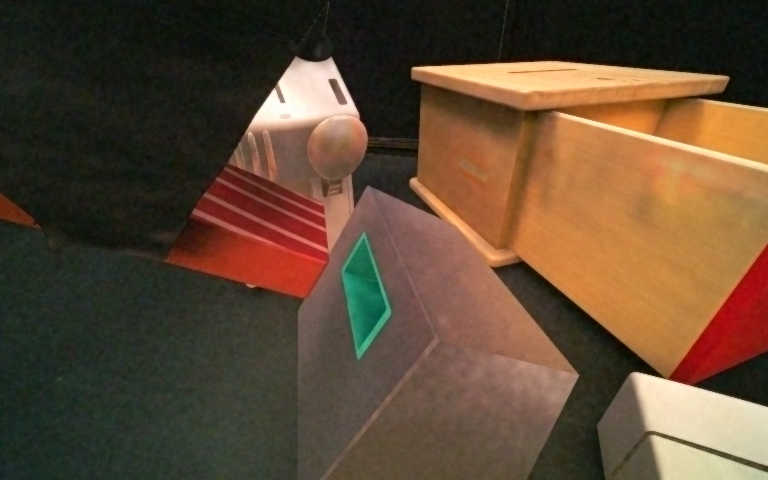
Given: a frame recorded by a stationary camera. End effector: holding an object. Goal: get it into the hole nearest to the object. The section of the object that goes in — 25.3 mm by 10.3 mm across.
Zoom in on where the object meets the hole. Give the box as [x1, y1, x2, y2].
[140, 150, 430, 440]
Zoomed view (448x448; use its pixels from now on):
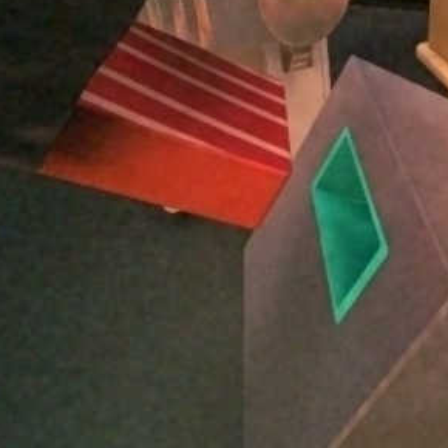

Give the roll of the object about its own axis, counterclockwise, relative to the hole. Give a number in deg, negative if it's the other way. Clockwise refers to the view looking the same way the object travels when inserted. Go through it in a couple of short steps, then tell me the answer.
Across its leading end, its midline runs from [259, 174] to [289, 121]
Matched to the hole, that would run from [259, 175] to [289, 120]
So it's rolled about 2° clockwise
Answer: -2

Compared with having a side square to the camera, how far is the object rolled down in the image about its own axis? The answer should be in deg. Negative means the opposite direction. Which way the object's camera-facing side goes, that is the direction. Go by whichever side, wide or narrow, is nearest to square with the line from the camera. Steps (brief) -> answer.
Across its leading end, its midline runs from [259, 174] to [289, 121]
Square to the camera, that would run from [262, 181] to [286, 115]
So it's rolled about 32° down in the image
Answer: 32

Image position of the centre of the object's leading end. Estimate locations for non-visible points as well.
[274, 148]

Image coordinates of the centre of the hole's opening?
[342, 212]

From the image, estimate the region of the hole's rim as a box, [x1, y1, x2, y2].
[314, 135, 381, 309]

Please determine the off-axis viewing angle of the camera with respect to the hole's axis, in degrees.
66

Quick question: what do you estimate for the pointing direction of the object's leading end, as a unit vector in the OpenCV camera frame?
[0.84, 0.33, 0.43]

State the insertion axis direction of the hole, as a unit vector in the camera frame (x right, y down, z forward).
[0.84, 0.32, 0.43]

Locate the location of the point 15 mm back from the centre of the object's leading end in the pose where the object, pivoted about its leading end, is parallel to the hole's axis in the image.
[169, 113]

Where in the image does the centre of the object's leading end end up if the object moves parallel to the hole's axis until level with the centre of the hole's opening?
[351, 174]
